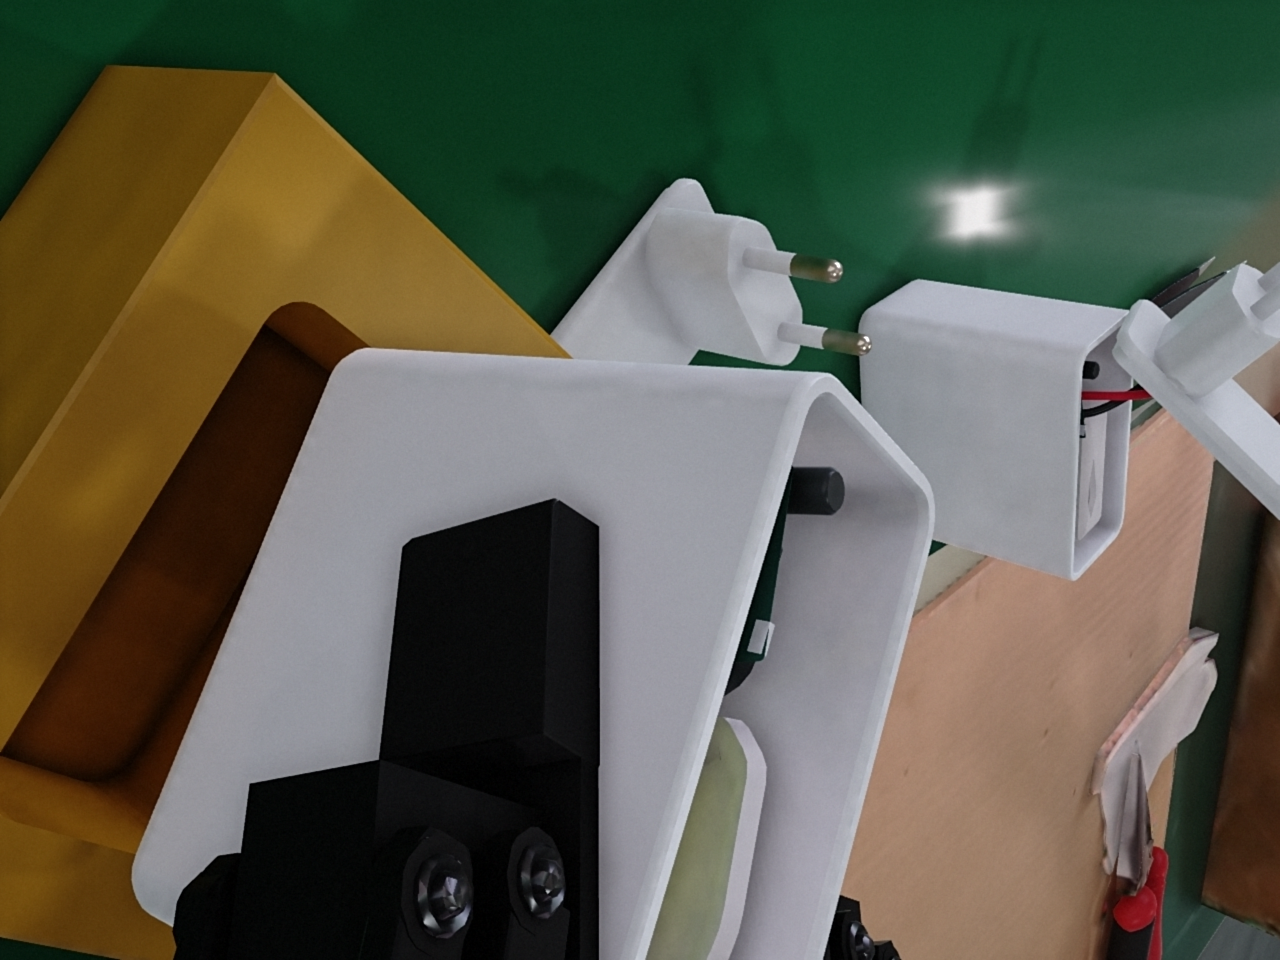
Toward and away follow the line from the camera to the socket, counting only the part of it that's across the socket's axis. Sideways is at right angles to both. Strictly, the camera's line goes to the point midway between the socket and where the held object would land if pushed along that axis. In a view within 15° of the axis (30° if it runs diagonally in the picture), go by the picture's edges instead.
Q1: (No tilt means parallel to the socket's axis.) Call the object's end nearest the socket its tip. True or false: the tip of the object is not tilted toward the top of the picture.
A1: True
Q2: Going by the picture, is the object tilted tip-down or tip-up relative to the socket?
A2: tip-down
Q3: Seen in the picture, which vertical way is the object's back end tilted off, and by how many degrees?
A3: Up, 9°
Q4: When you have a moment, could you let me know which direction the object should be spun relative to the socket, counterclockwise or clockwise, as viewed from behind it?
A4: Clockwise
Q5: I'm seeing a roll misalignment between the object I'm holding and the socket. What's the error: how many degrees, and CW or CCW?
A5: 4° CCW
